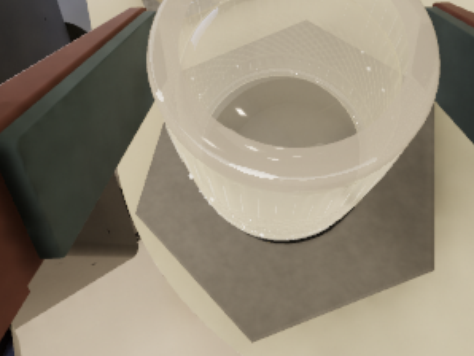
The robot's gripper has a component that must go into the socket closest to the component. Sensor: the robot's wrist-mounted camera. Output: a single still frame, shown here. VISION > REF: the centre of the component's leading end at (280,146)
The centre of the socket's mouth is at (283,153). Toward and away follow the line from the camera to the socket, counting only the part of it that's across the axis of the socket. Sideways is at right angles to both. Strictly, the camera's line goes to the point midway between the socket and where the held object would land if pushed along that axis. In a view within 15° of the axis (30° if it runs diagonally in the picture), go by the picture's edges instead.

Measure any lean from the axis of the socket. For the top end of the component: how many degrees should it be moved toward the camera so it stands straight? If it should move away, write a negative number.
-6°

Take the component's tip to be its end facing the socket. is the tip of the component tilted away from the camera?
yes

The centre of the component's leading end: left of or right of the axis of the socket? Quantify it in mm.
0.3 mm right

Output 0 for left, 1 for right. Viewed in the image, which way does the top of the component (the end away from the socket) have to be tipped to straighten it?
0

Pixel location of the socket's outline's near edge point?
(328,231)

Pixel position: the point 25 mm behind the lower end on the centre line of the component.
(282,129)

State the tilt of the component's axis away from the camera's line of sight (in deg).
16

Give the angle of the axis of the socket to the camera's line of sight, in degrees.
18

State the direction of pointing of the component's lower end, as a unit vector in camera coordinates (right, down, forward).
[-0.01, 0.41, 0.91]

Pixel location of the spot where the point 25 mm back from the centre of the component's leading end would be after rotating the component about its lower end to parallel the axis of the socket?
(271,129)

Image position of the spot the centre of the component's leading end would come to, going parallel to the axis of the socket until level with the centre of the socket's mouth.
(284,152)

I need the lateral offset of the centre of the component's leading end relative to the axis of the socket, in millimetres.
0.3
